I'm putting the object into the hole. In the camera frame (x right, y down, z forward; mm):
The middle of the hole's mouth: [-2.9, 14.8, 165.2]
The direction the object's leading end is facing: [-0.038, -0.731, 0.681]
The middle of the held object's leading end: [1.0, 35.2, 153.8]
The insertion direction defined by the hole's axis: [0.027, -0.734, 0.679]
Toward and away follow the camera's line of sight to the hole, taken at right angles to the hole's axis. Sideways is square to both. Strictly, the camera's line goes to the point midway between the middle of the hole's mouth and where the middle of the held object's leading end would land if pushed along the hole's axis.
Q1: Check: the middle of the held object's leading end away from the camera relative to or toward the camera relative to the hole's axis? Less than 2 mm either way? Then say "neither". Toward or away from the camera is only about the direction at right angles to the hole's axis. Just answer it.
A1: away

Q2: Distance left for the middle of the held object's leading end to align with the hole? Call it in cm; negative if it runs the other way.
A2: +0.46

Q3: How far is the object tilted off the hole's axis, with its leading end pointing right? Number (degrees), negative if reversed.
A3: -4
